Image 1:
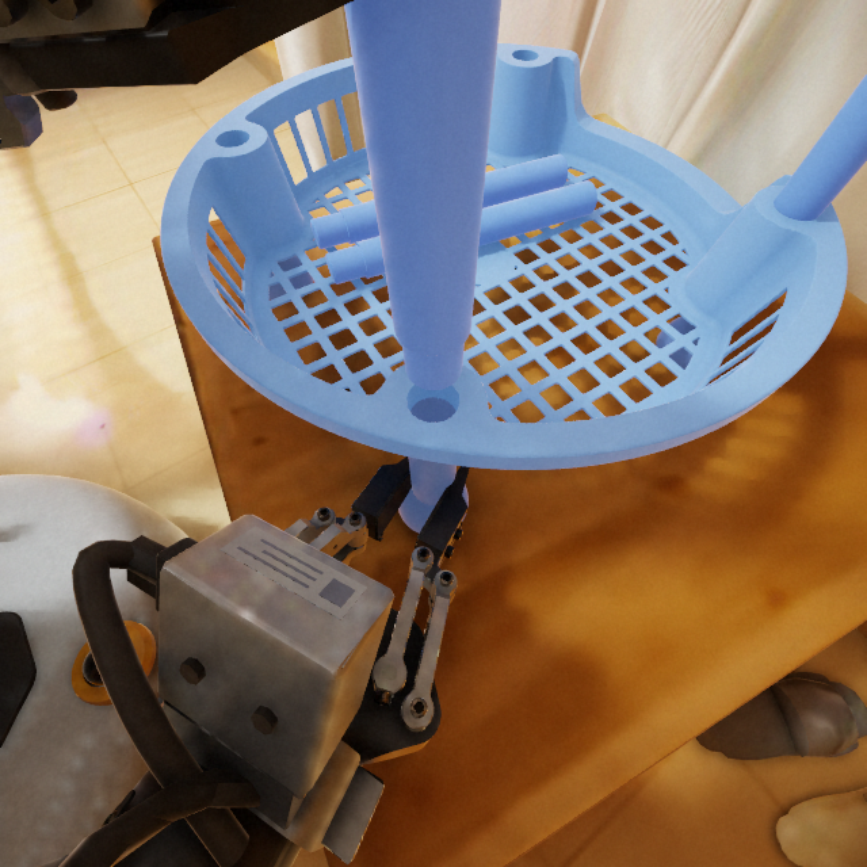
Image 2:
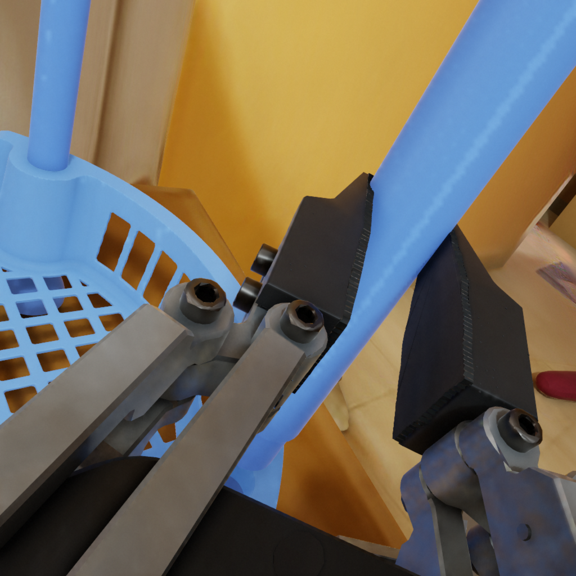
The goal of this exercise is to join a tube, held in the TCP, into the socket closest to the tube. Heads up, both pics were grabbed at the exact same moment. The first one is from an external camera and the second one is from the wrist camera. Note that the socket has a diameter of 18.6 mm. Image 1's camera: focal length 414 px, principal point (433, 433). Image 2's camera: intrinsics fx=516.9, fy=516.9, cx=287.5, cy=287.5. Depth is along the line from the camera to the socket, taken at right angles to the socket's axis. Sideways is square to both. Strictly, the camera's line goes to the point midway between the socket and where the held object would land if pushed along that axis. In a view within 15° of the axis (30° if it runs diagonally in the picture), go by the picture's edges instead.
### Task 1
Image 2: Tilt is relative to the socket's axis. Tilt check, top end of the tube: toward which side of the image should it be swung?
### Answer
Left

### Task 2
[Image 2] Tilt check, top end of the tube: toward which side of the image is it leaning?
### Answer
Right

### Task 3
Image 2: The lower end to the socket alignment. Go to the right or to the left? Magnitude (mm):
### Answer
0.4 mm left
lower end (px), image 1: (433, 368)
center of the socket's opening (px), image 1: (433, 399)
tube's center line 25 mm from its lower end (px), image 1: (432, 312)
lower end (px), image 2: (247, 447)
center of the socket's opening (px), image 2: (229, 478)
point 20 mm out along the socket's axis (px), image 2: (247, 445)
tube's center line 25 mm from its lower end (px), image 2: (277, 403)
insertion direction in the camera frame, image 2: [-0.36, 0.75, 0.56]
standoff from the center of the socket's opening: 18.5 mm
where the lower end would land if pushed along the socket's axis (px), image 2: (231, 477)
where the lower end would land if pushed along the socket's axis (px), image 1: (433, 401)

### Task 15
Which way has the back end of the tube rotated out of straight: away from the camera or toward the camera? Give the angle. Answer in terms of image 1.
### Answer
Toward the camera, 2.9°

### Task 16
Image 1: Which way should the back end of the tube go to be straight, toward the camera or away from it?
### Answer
Away from the camera, by 2.9°.

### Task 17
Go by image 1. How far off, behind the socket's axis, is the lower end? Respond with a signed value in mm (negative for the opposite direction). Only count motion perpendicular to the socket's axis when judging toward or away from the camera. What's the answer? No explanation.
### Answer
-0.5
